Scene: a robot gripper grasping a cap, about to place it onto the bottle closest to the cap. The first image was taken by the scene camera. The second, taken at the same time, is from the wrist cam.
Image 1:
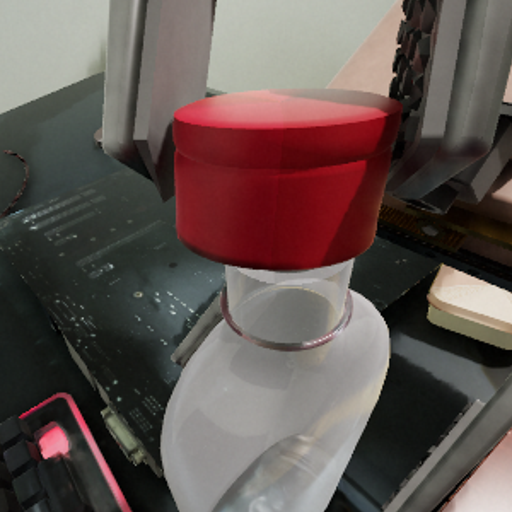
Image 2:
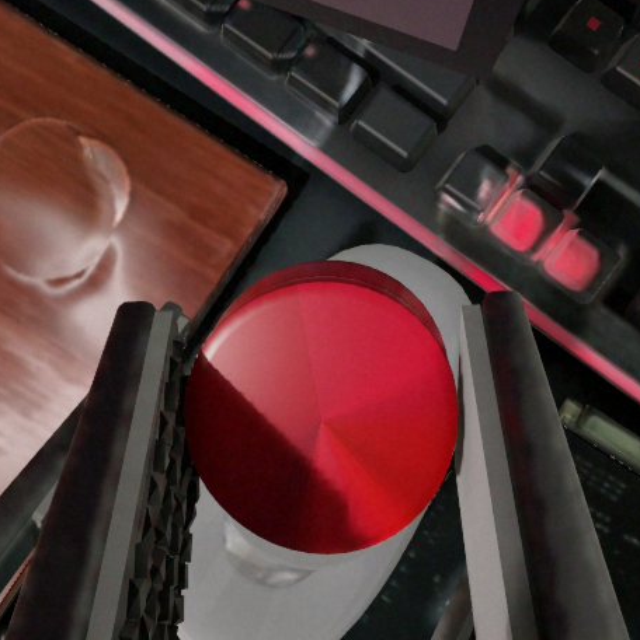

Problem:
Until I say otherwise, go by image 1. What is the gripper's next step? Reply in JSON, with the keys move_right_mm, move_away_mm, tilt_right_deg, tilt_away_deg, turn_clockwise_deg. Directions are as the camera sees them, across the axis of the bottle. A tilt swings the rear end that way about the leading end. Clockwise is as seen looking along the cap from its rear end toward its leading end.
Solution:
{"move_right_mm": 3.2, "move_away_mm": 10.8, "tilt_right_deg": -3, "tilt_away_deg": -13, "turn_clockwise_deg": 0}
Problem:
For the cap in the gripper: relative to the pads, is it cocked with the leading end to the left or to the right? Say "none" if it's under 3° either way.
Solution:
none
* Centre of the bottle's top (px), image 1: (287, 240)
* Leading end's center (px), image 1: (268, 223)
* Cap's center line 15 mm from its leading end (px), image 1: (277, 124)
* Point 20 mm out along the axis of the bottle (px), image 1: (292, 144)
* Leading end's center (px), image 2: (327, 384)
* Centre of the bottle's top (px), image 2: (314, 471)
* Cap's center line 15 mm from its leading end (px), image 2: (323, 413)
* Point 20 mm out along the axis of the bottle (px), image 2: (311, 481)
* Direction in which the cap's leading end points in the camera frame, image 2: [0.01, -0.08, 1.00]
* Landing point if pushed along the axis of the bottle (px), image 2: (328, 386)
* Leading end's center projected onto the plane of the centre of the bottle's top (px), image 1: (267, 277)
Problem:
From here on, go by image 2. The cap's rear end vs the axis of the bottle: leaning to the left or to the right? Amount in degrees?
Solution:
Left, 1°
